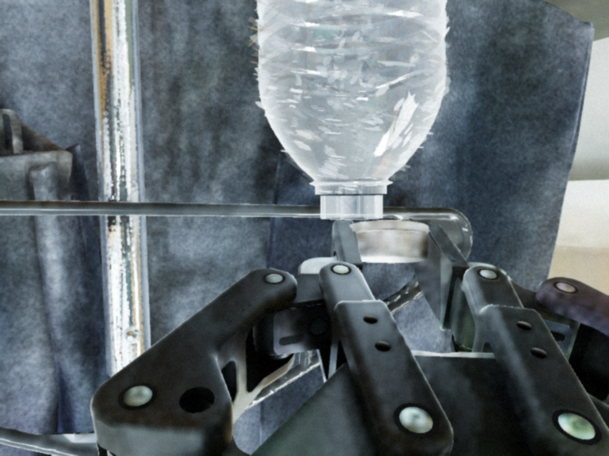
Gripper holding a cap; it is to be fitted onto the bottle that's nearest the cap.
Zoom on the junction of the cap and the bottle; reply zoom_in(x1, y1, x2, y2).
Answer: zoom_in(290, 110, 520, 340)
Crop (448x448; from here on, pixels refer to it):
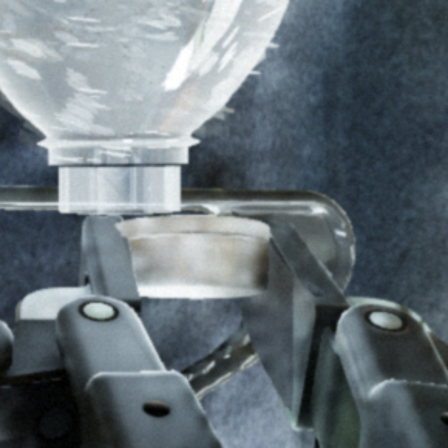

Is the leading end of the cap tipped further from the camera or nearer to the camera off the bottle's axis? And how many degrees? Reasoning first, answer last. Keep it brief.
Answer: Leading end at (189, 227)
10 mm back along its center line: (189, 282)
If it were straight, that would be at (188, 282)
The difference has a component of 1.7 px nearer to the camera
At about 0.75 px/mm, that's 1.7 / 0.75 = 2.3 mm
Its back end leans asin(2.3 / 10) = 13° that way, so its leading end points further from the camera
=> 13° further
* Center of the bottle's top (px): (118, 210)
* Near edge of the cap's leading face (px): (192, 214)
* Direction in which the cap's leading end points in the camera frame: [0.02, -0.99, 0.15]
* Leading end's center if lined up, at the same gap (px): (118, 227)
